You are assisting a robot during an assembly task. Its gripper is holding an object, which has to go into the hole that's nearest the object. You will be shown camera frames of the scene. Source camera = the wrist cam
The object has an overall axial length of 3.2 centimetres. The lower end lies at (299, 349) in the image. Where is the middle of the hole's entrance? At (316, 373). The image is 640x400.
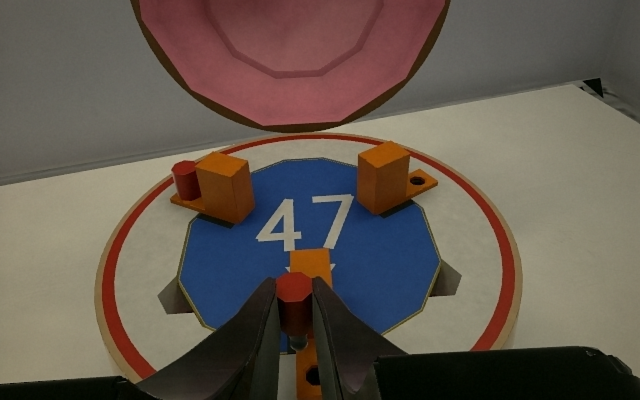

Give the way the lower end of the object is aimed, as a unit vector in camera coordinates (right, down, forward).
[0.04, 0.79, 0.61]

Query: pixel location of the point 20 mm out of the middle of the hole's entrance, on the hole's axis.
(314, 338)

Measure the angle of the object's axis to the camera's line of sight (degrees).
35.4

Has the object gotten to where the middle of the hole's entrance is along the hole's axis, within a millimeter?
No

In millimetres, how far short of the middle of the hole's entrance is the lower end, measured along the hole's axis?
5.8 mm

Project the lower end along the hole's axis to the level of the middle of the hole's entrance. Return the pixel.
(300, 359)

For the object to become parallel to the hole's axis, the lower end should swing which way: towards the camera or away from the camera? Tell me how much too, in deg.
1.3 degrees away

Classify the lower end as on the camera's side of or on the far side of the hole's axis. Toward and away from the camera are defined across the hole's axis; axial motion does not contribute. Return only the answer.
Far side

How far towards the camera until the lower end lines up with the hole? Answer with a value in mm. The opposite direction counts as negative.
6.2
